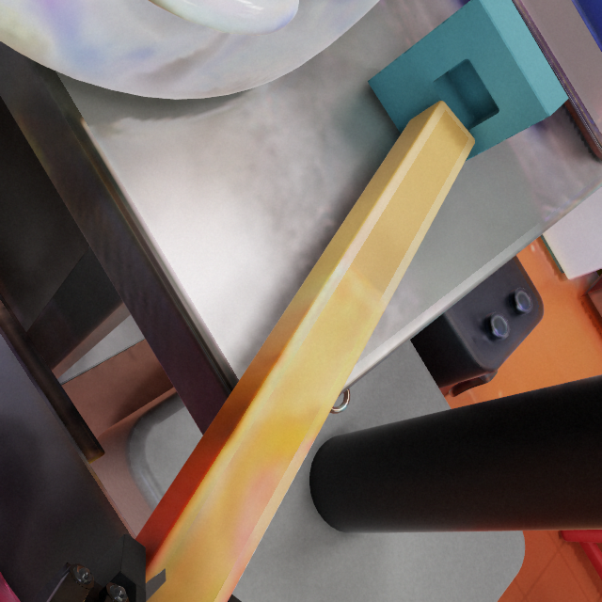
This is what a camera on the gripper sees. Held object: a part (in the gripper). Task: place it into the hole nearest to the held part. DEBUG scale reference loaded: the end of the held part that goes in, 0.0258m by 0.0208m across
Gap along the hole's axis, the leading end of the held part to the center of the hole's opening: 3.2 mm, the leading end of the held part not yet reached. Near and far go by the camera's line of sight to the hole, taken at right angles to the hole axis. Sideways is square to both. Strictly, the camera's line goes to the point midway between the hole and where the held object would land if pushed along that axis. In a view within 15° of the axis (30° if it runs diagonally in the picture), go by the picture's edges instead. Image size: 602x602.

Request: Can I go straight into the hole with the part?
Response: Not yet. Swing the part's tail end 13.3 deg toward the top of the picture, pivoting on its leading end. Move the part 5 mm toward the top of the picture and 17 mm toward the viewer. Then slide it straight in.

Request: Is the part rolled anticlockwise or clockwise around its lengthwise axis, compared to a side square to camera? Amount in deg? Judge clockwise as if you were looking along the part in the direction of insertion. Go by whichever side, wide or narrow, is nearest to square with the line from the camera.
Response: Clockwise, 23.8 deg

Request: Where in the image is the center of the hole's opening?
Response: (464,97)

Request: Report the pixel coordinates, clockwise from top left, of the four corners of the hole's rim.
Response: (430,83), (467,57), (500,111), (462,133)

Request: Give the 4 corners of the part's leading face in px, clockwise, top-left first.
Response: (410,119), (442,97), (477,139), (443,158)

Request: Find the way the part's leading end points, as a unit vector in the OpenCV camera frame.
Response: [0.45, -0.70, 0.55]

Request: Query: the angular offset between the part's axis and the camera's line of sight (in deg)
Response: 38.4 deg

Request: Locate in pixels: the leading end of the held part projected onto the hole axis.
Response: (461,99)

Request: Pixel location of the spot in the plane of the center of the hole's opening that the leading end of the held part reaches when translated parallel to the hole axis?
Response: (446,126)

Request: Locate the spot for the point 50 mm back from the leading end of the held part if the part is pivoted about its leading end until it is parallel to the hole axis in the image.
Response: (385,175)
